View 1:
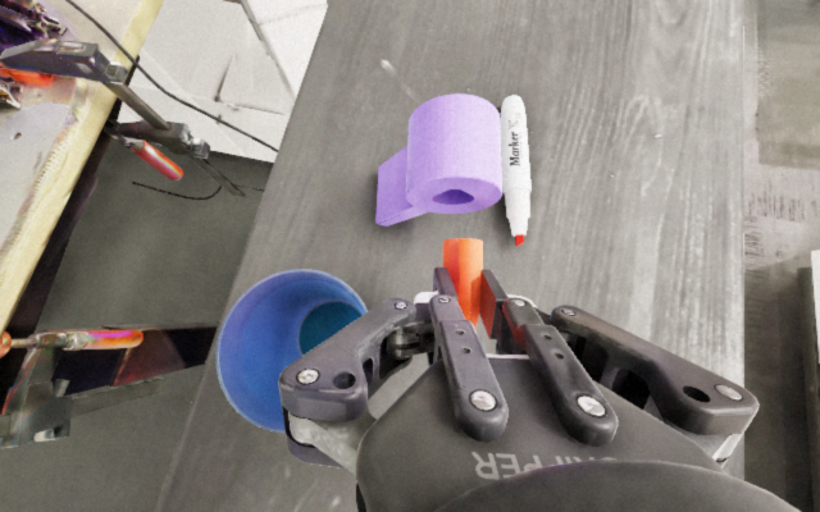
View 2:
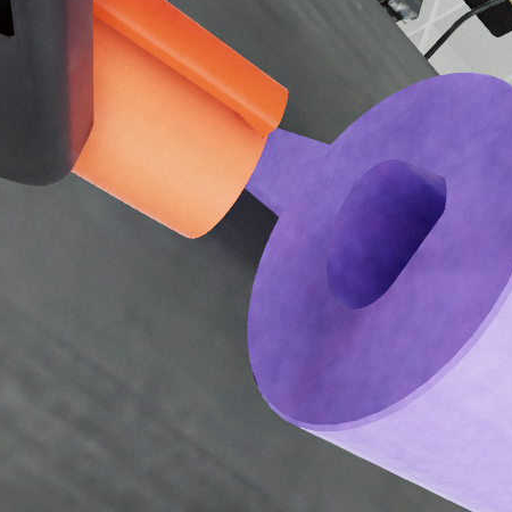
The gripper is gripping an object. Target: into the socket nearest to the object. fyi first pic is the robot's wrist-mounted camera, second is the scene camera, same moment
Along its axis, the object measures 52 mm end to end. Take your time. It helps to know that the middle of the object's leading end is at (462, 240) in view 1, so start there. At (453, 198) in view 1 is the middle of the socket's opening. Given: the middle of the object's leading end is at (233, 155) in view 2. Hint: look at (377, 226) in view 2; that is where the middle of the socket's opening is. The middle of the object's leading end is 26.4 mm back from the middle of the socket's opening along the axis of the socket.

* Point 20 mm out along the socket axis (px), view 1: (452, 230)
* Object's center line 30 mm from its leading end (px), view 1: (462, 293)
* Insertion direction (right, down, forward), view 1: [0.03, -0.98, 0.20]
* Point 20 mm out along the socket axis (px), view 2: (275, 151)
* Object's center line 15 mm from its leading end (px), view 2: (125, 84)
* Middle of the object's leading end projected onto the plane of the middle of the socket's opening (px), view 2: (379, 257)
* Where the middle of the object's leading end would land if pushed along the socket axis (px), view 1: (462, 197)
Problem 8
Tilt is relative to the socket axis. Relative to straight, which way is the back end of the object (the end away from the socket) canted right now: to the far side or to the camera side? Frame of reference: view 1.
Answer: Far side
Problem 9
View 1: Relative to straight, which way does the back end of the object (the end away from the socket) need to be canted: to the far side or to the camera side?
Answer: Camera side
